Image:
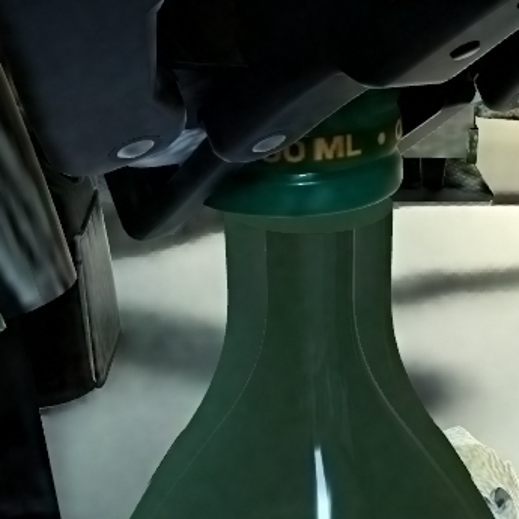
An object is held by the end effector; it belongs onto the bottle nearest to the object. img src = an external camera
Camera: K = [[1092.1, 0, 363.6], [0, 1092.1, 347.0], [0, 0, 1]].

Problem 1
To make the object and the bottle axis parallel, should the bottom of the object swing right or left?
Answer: left
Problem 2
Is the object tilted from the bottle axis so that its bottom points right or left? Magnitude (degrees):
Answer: right, 2 degrees
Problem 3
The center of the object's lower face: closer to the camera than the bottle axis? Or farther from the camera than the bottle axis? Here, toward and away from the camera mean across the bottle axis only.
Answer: closer
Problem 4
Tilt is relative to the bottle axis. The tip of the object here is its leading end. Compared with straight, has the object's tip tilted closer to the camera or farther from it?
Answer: Closer to the camera.
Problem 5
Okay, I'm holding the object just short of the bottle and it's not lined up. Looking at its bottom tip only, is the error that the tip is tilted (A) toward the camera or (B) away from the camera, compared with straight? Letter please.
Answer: A
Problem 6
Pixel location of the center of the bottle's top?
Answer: [308, 203]
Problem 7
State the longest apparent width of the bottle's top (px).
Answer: 171 px
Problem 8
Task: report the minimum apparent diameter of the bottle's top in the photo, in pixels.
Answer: 57 px
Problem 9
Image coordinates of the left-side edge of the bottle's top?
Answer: [222, 203]
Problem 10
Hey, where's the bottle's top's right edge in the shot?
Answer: [394, 202]
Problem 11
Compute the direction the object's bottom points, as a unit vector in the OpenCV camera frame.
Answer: [0.02, 0.92, 0.39]
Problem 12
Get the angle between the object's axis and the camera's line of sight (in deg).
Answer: 75 degrees
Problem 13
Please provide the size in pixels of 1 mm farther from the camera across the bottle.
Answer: 2.2
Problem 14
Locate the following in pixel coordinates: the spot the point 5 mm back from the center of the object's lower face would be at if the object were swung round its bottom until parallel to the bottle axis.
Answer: [295, 156]
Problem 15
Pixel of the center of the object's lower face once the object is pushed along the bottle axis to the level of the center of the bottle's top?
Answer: [296, 208]
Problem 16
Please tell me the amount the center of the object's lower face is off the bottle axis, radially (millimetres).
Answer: 3 mm
